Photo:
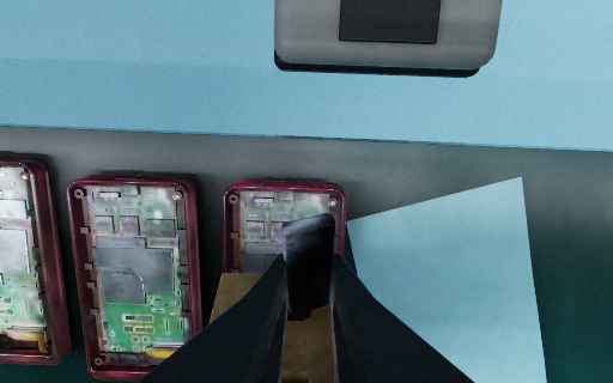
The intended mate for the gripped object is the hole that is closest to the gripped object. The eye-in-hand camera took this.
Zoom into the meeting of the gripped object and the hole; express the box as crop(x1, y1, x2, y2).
crop(250, 190, 410, 350)
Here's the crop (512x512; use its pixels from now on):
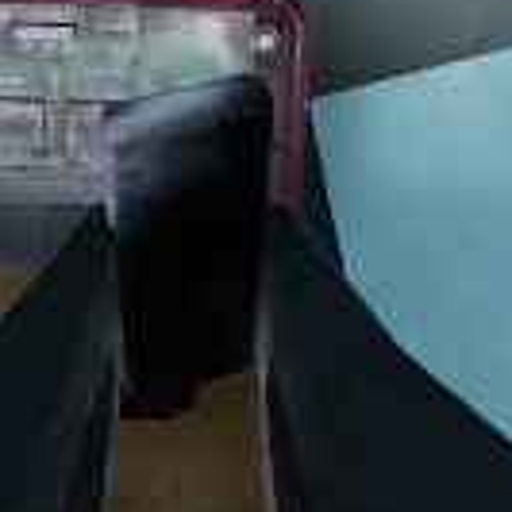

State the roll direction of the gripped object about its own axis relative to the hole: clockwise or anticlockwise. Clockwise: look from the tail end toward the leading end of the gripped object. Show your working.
Across its leading end, its midline runs from (123, 390) to (252, 352)
Matched to the hole, that would run from (121, 369) to (256, 373)
So it's rolled about 19° anticlockwise
Answer: anticlockwise

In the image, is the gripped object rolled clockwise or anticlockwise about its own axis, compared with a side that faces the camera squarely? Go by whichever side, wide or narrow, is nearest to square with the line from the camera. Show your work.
Across its leading end, its midline runs from (123, 390) to (252, 352)
Square to the camera, that would run from (121, 371) to (256, 371)
So it's rolled about 18° anticlockwise
Answer: anticlockwise

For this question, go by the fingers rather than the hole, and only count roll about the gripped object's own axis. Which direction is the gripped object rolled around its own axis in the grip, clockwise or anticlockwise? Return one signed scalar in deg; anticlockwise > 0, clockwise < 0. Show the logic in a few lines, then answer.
Across its leading end, its midline runs from (123, 390) to (252, 352)
Square in the fingers, that would run from (121, 370) to (256, 372)
So it's rolled about 19° anticlockwise
Answer: 19

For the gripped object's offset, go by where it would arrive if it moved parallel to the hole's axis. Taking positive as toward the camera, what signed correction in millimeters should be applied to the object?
-0.8 mm

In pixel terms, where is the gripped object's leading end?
(188, 371)

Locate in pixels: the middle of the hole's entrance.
(121, 384)

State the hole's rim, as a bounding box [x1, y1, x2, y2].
[43, 349, 199, 419]

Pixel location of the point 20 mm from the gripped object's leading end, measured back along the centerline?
(188, 271)

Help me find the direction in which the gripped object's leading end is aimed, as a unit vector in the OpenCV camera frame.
[0.01, 0.75, 0.66]

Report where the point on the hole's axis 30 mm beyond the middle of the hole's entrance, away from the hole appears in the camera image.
(114, 233)

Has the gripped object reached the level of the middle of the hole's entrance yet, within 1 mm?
no

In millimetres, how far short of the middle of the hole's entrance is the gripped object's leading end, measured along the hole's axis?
4.1 mm

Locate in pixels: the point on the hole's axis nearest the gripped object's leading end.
(120, 366)

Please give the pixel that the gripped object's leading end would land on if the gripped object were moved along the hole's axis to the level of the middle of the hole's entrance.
(188, 389)
